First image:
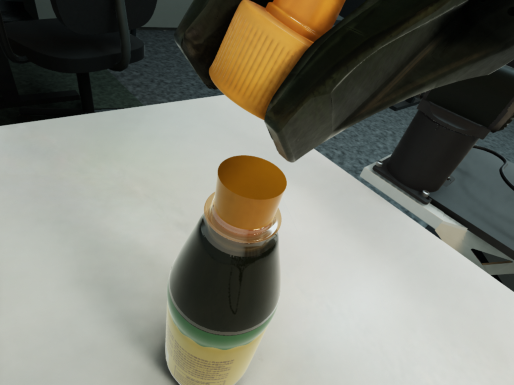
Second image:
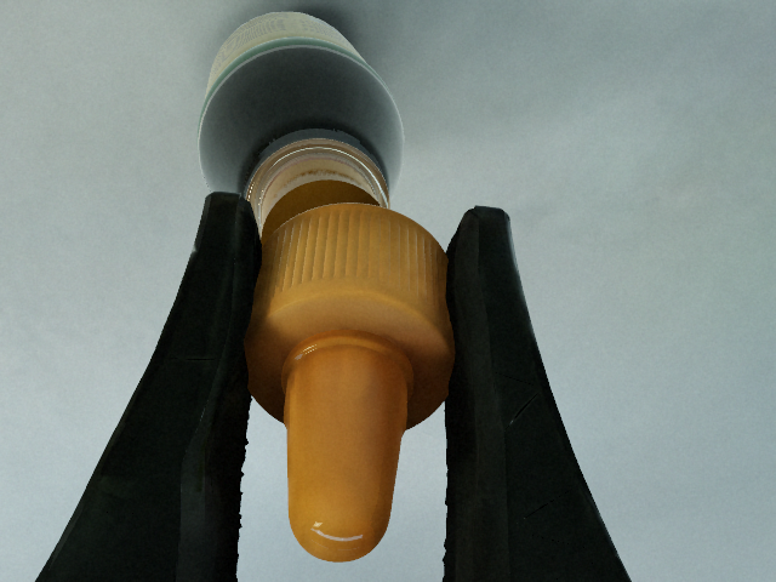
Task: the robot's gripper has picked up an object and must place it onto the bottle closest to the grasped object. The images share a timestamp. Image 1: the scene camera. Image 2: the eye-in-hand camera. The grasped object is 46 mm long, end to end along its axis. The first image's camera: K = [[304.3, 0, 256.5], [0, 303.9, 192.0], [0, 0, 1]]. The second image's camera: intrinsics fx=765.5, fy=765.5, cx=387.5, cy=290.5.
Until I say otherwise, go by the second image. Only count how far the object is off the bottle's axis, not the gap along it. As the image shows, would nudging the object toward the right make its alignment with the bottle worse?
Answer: Yes

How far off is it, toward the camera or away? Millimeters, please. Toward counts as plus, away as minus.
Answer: +5 mm

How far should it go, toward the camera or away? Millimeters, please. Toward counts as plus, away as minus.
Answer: -5 mm

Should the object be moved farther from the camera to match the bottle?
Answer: Yes

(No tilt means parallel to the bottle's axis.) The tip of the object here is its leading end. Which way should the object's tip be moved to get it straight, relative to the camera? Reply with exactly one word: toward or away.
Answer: away

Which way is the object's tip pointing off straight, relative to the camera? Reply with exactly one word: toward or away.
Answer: toward

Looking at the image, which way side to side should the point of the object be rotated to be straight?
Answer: Left

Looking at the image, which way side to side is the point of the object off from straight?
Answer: Right

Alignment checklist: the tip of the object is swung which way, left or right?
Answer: right
